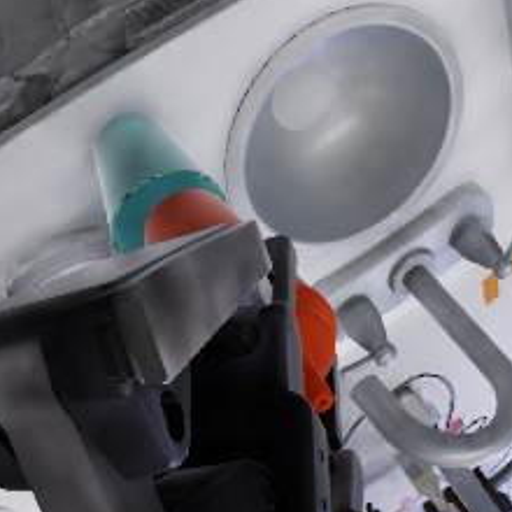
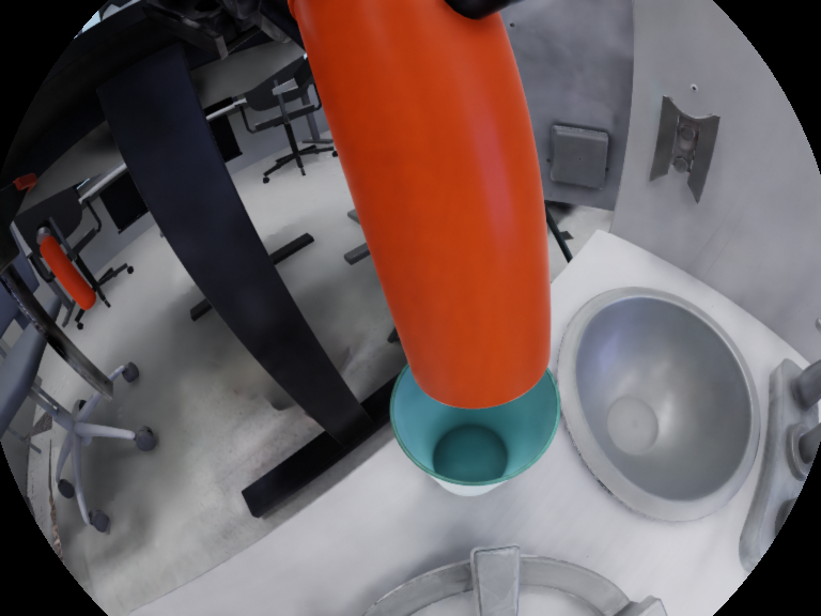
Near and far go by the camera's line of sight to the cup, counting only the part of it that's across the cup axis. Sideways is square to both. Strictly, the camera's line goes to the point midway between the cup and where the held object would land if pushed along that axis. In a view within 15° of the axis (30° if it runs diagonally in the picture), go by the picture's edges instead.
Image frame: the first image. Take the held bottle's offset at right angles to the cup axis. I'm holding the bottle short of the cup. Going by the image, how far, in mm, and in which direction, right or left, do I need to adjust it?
4 mm, left
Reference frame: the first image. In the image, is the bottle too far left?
No
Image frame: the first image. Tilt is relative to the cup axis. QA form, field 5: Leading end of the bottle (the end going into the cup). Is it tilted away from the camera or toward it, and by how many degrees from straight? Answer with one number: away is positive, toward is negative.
15°
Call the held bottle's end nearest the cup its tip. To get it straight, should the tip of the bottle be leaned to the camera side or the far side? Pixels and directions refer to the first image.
Lean it 15° to the camera side.
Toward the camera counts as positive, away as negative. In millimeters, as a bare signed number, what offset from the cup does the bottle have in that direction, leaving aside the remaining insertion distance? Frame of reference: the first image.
3
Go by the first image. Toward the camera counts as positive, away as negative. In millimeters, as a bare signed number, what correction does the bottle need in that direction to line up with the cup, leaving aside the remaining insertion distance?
-3
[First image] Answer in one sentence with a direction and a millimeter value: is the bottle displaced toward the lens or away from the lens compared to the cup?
It is displaced 3 mm toward the lens.
